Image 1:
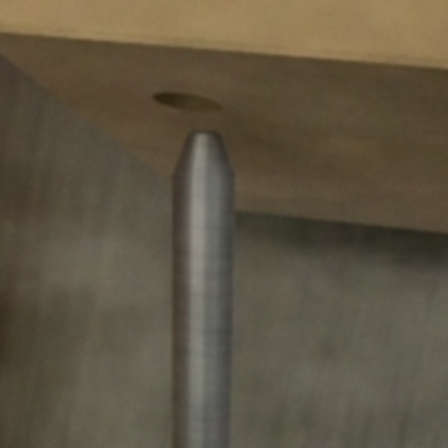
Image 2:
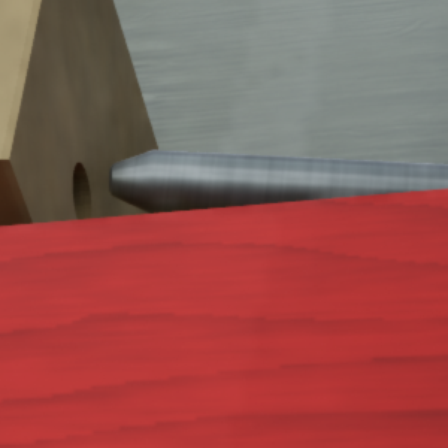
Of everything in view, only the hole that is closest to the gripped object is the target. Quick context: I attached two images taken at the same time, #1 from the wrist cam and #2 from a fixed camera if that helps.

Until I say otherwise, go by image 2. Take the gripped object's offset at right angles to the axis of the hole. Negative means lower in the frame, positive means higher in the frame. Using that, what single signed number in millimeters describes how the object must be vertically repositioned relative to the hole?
-1 mm

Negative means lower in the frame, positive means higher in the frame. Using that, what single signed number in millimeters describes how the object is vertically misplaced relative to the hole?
+1 mm

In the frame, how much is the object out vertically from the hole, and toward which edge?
1 mm, toward the top edge

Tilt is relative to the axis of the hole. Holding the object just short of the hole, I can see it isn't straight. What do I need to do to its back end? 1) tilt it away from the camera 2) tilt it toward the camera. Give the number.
2

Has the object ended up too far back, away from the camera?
Yes

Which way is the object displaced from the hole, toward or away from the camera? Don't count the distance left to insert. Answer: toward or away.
away

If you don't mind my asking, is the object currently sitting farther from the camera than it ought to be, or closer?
farther

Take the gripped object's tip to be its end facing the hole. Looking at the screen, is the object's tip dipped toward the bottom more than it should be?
No
